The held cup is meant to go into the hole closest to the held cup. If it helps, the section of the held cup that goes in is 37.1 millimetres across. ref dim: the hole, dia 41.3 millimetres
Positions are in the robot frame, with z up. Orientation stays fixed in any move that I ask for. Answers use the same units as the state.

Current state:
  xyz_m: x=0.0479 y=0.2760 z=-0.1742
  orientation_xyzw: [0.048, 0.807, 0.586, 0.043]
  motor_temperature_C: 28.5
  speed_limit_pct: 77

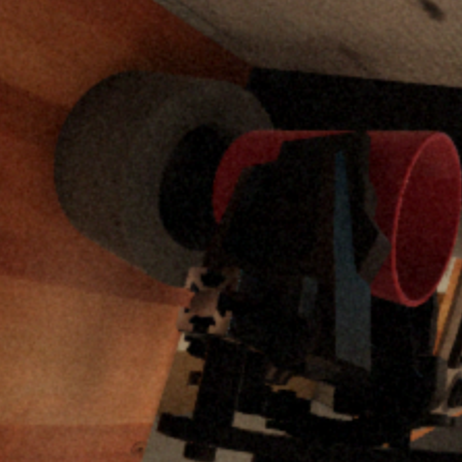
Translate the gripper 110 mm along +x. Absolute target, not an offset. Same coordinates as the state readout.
x=0.1579 y=0.2760 z=-0.1742
